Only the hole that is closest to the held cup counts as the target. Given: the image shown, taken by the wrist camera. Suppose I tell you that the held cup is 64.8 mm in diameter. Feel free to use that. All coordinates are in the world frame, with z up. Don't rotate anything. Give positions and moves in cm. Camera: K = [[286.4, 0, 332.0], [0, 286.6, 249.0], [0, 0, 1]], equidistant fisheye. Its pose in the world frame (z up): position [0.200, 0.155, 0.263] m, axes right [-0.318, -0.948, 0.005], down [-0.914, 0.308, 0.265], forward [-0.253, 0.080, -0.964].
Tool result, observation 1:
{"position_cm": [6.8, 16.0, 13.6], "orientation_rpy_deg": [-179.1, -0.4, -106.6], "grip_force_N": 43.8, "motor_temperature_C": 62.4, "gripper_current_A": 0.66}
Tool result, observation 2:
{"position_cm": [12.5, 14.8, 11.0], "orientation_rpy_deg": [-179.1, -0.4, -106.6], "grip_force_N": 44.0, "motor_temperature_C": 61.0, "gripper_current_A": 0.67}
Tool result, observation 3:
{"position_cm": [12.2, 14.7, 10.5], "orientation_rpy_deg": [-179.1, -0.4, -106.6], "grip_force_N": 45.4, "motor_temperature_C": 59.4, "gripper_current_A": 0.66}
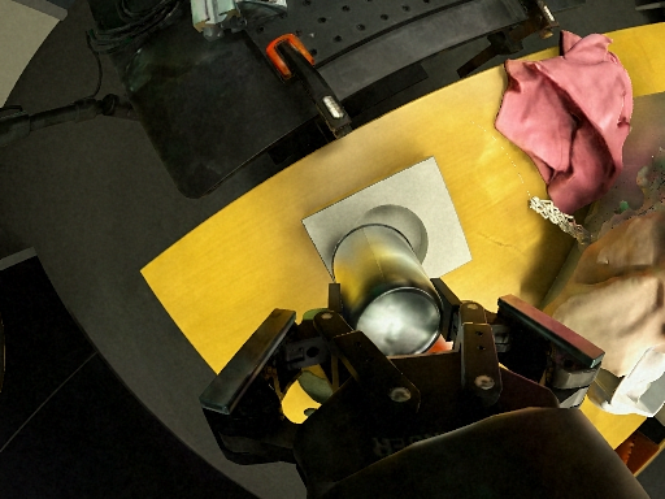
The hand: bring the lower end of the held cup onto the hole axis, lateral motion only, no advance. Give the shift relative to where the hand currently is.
[0.3, -1.8, 0.0]

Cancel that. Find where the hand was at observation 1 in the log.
[6.8, 16.0, 13.6]
